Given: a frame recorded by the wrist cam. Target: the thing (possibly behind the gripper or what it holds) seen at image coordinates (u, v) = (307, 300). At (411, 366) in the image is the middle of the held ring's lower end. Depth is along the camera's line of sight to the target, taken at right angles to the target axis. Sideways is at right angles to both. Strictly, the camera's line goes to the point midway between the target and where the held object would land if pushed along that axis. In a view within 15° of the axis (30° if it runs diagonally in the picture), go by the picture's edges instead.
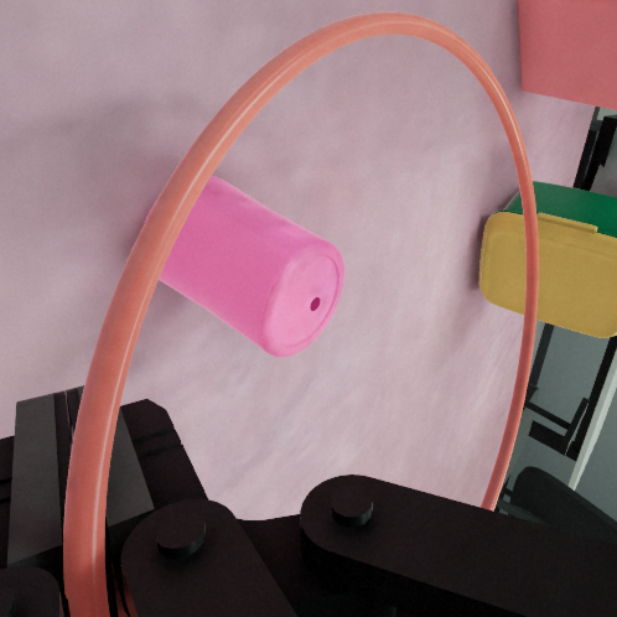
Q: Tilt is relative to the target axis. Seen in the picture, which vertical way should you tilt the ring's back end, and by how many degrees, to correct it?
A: Down, 11°
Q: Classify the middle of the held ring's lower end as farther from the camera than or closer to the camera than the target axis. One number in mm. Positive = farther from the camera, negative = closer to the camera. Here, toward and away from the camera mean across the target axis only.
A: +12
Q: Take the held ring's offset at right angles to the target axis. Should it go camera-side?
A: Yes.
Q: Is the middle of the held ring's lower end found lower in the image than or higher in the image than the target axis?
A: Lower
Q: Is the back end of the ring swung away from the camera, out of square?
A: No
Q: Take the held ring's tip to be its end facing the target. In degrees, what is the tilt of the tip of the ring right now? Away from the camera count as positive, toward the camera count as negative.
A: +9°
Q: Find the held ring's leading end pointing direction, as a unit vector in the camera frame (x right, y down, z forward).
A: [-0.82, -0.09, 0.57]
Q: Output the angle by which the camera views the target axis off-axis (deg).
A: 57°
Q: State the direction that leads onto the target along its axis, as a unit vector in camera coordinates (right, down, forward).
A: [-0.81, -0.31, 0.49]
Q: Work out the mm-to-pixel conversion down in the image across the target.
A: 4.6
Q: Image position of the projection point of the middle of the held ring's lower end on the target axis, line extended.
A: (397, 347)
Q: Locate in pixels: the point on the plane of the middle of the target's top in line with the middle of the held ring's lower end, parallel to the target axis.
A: (326, 320)
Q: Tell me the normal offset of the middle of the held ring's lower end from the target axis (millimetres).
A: 12 mm
